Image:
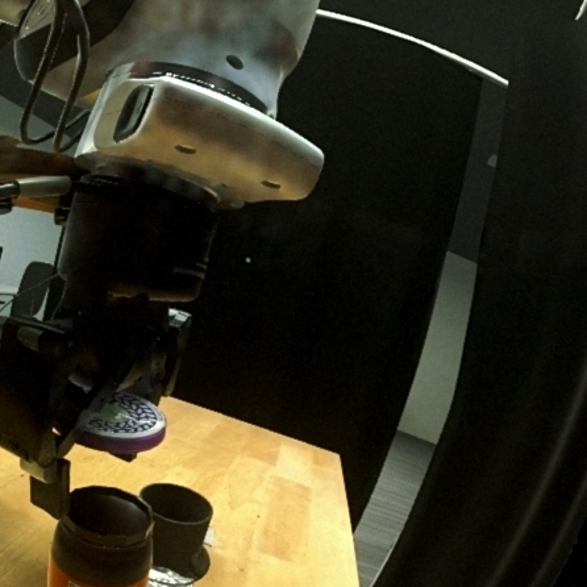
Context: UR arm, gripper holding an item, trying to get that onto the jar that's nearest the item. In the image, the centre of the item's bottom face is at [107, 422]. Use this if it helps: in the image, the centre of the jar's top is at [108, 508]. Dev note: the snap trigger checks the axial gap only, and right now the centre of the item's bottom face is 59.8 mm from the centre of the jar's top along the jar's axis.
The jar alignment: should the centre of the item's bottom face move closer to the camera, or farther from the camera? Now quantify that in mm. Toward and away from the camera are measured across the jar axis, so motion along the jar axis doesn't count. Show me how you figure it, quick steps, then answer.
Leading end at [107, 422], jar at [108, 508]
Gap along the axis ≈ 59.8 mm
Pushed straight on, it lands at [92, 511]
Its miss has a component of 5.8 px closer to the camera
Scale that way ≈ 0.85 px/mm
Offset = 5.8 / 0.85 = 6.8 mm
=> farther, 6.8 mm
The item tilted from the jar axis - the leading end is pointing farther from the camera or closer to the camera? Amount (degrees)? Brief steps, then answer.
If it were straight, the item would be seen about 70° from end-on
It's seen about 64° from end-on
Its top leans 70 - 64 = 6° closer to the camera, so its leading end points farther from the camera
=> farther, 6 deg
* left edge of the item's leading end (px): [50, 410]
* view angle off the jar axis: 58 deg
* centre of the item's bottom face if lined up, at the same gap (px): [125, 421]
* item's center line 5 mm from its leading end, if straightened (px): [109, 414]
